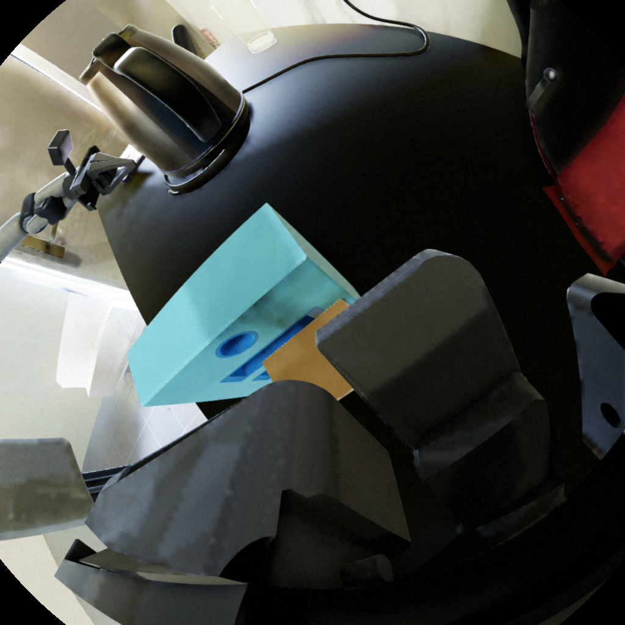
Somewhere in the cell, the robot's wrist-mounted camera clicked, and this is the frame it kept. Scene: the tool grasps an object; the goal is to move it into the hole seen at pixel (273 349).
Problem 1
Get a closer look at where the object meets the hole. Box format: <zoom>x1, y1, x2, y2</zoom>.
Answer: <zoom>140, 230, 400, 490</zoom>
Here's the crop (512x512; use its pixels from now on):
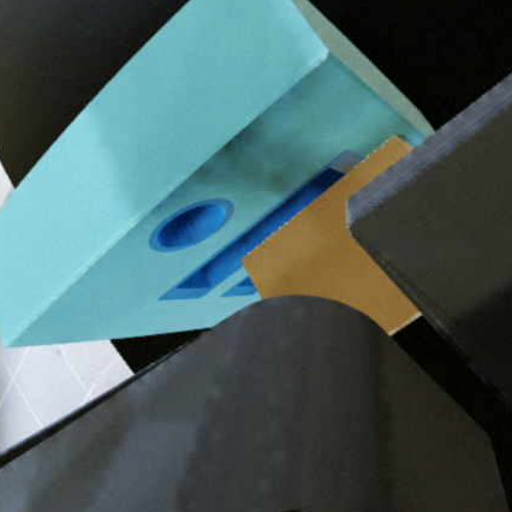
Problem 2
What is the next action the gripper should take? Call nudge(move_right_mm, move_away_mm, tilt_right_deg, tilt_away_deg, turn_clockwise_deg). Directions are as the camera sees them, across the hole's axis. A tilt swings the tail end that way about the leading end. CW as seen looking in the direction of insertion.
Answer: nudge(-16.6, 4.7, 0, 0, 2)
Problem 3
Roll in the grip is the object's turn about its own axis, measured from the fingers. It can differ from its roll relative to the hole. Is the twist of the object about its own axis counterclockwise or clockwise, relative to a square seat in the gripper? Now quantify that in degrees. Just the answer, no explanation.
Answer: 2.3 degrees counterclockwise
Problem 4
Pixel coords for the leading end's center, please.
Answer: (324, 203)
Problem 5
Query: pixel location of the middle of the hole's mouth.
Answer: (262, 234)
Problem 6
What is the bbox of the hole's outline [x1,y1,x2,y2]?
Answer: [175, 167, 354, 288]
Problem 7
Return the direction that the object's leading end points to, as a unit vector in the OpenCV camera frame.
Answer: [-0.52, -0.77, 0.37]
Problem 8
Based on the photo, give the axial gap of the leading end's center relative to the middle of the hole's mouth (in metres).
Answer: 0.0025
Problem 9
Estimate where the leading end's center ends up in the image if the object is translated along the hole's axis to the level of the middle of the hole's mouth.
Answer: (318, 194)
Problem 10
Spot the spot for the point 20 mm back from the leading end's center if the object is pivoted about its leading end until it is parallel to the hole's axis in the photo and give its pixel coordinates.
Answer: (368, 274)
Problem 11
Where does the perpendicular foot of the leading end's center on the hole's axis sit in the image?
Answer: (267, 243)
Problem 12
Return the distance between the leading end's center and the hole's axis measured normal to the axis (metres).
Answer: 0.0172
